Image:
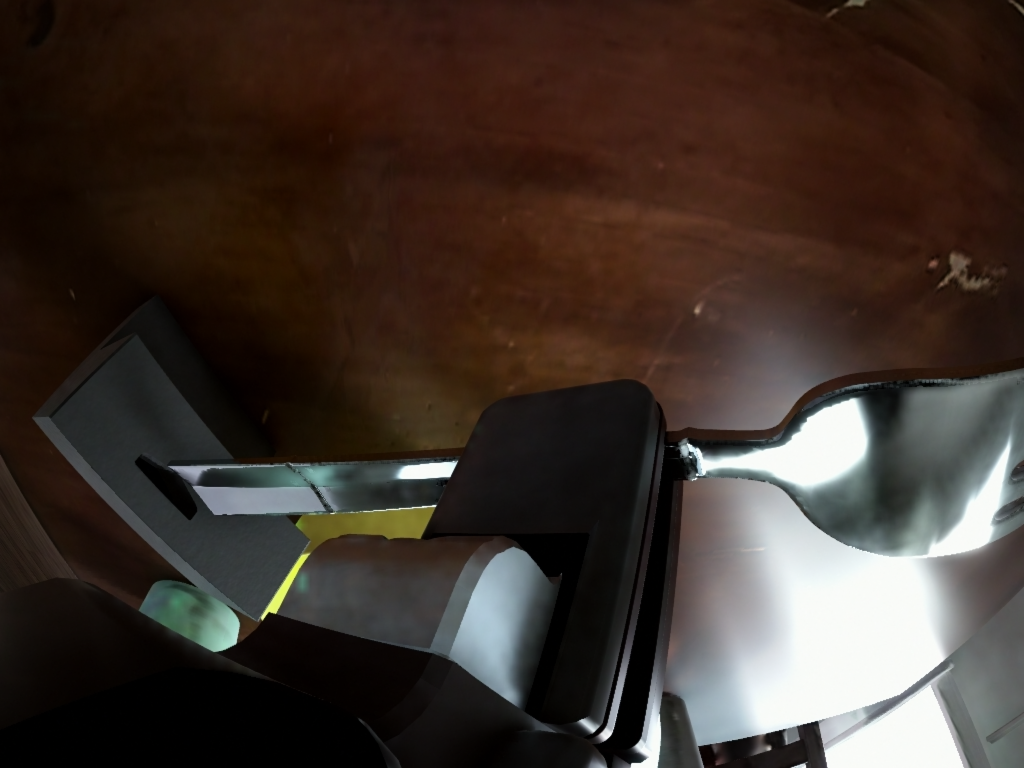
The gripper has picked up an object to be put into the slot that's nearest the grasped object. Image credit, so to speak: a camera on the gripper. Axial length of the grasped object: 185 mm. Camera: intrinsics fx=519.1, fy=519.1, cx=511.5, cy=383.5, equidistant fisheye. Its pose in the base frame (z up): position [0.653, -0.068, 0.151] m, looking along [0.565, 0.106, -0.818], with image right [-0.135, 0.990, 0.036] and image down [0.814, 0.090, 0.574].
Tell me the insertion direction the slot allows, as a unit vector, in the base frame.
[0.45, -0.79, -0.42]
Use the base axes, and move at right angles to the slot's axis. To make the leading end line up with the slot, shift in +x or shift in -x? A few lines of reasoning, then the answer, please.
Move down in the image ≈ 0.6 mm, along [0.61, -0.07, 0.79]
Move away from the camera ≈ -3.1 mm, along [0.65, 0.61, -0.45]
x: 0.6 × 0.61 + -3.1 × 0.65 = -1.6 mm
Answer: -x
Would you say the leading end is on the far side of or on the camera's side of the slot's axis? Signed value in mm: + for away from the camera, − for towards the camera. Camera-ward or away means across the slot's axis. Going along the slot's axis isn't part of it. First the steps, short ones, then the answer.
Leading end at [192, 486], slot at [170, 483]
Gap along the axis ≈ 7.8 mm
Pushed straight in, it lands at [181, 483]
Its miss has a component of 10.7 px away from the camera
Scale that way ≈ 3.46 px/mm
Offset = 10.7 / 3.46 = 3.1 mm
Answer: 3.1
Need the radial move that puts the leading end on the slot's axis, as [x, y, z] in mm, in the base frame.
[-1.7, -1.9, 1.8]
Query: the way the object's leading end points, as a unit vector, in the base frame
[0.51, -0.79, -0.34]
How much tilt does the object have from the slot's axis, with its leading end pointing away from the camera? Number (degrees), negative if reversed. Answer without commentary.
0
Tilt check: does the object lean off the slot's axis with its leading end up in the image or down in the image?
Down
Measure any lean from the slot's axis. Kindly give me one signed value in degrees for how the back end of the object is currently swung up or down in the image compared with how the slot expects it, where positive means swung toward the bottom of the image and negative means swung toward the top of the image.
-6°
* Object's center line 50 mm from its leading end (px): [313, 484]
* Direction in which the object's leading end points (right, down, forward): [-0.86, 0.15, 0.48]
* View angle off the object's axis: 25°
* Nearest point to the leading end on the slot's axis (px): [181, 486]
